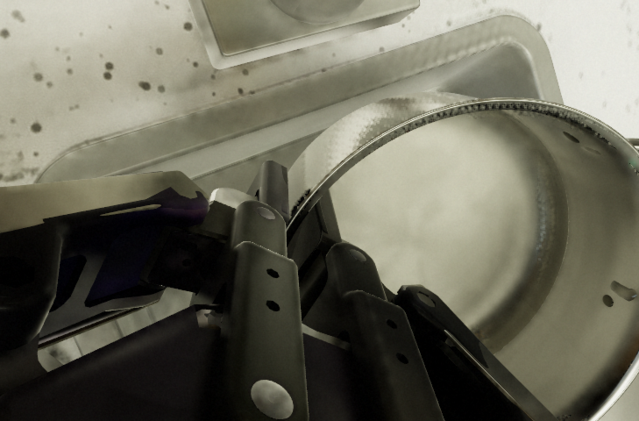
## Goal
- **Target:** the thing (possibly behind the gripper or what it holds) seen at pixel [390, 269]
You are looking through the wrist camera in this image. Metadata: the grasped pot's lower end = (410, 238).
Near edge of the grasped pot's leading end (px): (285, 206)
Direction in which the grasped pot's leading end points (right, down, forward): [-0.19, -0.34, 0.92]
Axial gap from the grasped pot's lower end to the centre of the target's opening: 0.0288 m
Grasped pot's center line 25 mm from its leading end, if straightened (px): (446, 243)
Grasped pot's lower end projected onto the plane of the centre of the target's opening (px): (377, 234)
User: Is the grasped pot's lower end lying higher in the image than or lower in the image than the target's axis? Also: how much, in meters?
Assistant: 0.0143 m higher
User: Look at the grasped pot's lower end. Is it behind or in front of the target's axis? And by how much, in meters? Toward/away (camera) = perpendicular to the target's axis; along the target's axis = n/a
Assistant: 0.0101 m in front
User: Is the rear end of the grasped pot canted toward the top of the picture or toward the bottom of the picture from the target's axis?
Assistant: Down
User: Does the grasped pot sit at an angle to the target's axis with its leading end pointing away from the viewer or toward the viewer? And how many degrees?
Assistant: 7 degrees away
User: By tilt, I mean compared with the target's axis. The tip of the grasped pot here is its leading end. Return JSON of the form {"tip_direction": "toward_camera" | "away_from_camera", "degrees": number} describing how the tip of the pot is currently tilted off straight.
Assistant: {"tip_direction": "away_from_camera", "degrees": 7}
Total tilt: 22 degrees
